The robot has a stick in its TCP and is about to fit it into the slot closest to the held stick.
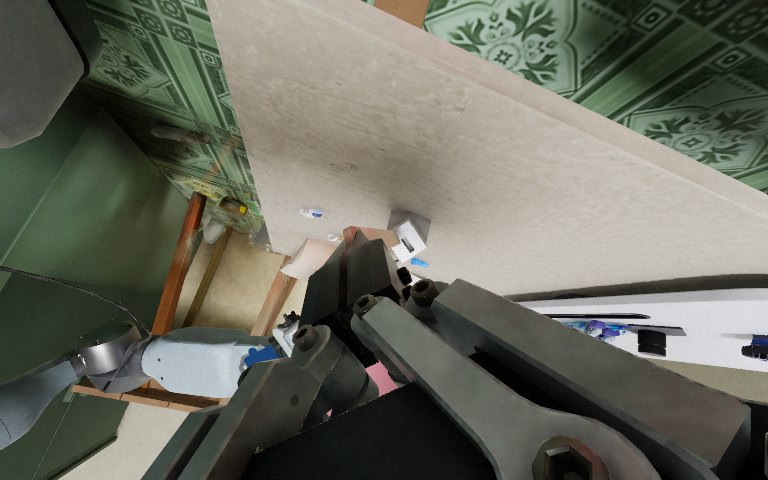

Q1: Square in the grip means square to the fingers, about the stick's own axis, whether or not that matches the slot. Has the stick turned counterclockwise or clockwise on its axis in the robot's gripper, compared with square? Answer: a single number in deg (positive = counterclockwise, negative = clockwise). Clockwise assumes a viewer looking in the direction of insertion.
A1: -2
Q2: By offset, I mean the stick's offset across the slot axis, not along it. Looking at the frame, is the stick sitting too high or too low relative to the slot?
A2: Too high
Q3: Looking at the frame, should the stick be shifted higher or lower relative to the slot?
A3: Lower
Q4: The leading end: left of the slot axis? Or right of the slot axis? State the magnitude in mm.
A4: Left, 10.8 mm
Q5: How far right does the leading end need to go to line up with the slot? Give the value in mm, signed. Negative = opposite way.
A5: 10.8
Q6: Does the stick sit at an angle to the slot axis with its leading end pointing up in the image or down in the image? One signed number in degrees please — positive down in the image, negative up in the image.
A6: 10
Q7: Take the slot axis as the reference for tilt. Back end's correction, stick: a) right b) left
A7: a
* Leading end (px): (396, 237)
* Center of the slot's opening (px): (407, 244)
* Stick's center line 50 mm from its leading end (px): (390, 238)
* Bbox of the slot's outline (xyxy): [400, 236, 415, 253]
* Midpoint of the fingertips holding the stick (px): (358, 235)
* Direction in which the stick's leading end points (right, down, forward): [0.13, -0.02, 0.99]
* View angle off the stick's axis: 5°
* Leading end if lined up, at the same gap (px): (407, 245)
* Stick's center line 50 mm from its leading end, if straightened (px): (393, 249)
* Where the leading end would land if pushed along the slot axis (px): (396, 237)
